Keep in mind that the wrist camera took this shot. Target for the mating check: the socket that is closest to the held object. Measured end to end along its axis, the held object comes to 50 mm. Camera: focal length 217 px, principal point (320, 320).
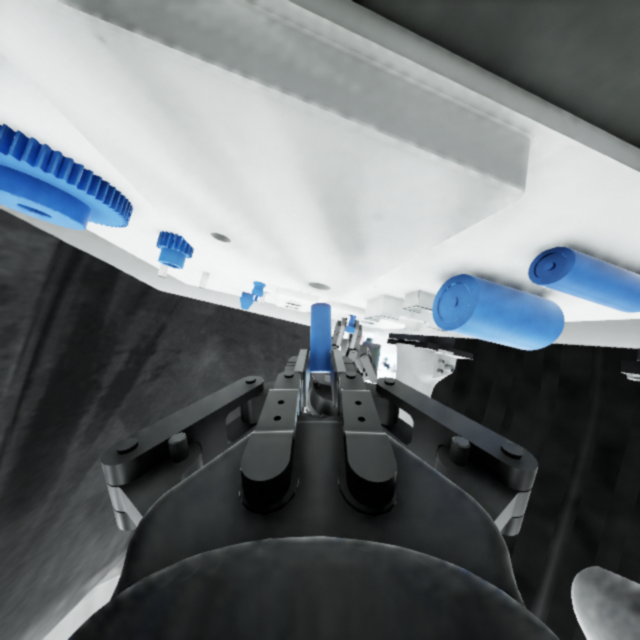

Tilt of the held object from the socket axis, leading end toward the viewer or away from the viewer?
away

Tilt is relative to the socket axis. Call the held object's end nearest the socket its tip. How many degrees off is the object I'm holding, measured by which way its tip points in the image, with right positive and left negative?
-11°

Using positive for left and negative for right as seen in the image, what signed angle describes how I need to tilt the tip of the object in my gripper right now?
-11°

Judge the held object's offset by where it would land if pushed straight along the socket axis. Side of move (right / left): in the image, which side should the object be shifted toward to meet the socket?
Left

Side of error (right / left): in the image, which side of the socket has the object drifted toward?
Right

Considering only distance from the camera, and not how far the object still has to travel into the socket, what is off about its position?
It is too far from the camera

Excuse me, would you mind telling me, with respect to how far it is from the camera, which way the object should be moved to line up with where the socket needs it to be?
Nearer the camera
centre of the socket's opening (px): (319, 286)
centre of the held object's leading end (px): (320, 306)
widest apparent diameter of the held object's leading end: 20 px
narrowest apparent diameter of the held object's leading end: 7 px
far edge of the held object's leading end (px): (320, 309)
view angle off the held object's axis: 69°
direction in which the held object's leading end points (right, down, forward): [0.00, -0.95, 0.30]
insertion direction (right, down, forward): [0.20, -0.97, 0.10]
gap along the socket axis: 12 mm
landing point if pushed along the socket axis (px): (323, 291)
